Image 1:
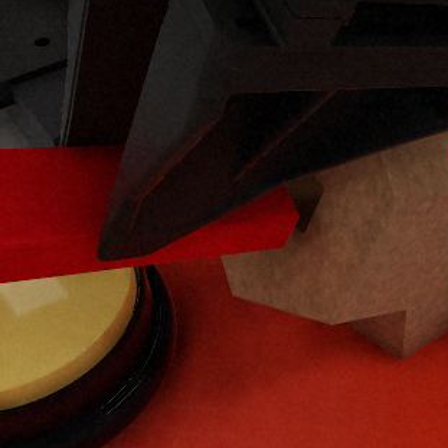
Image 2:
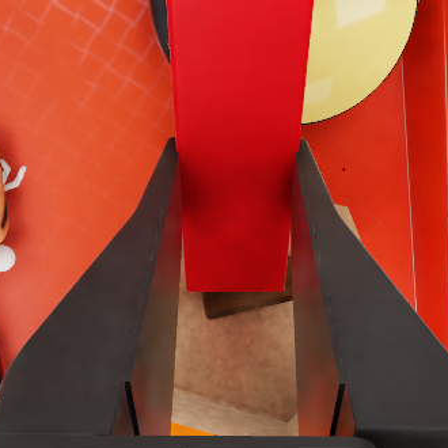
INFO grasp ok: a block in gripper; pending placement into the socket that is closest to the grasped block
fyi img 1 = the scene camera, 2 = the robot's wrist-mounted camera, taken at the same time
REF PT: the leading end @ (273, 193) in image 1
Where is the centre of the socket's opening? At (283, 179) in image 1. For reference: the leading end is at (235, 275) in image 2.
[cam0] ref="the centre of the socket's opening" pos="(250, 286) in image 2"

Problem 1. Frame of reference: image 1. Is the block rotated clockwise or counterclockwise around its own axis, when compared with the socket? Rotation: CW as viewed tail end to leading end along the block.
clockwise
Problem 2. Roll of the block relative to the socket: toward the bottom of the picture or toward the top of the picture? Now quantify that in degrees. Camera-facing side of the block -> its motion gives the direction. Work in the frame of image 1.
11 degrees down
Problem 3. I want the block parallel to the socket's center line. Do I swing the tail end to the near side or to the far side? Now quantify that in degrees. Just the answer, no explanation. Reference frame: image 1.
11 degrees to the near side
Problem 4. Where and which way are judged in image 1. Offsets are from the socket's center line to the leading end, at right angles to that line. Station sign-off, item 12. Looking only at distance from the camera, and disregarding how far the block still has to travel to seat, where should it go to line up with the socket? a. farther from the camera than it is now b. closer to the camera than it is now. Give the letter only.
a
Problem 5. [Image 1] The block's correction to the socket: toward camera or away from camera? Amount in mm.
Away from camera, 2 mm.
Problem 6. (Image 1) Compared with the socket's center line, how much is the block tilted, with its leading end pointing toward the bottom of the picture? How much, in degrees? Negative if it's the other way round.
-2
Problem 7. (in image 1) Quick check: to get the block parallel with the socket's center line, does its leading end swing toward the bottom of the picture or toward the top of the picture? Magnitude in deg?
2 degrees down
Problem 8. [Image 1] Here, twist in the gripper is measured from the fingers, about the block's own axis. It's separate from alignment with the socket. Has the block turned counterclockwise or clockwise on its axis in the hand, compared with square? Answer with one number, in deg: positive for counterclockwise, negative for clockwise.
1
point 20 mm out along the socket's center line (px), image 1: (223, 180)
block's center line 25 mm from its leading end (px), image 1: (184, 200)
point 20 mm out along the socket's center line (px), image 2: (246, 250)
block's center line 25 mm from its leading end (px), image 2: (236, 214)
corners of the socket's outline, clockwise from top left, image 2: (197, 276), (292, 254), (306, 297), (206, 320)
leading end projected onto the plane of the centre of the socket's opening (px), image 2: (236, 285)
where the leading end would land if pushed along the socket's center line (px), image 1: (289, 192)
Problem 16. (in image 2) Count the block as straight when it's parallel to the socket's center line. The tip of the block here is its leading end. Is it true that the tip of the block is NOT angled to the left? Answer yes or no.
no
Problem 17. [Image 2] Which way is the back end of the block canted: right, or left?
It's canted right.
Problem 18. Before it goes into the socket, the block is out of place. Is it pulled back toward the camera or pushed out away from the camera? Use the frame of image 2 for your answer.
Pushed out
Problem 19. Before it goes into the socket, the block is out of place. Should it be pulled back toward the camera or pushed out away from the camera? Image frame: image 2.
Pulled back
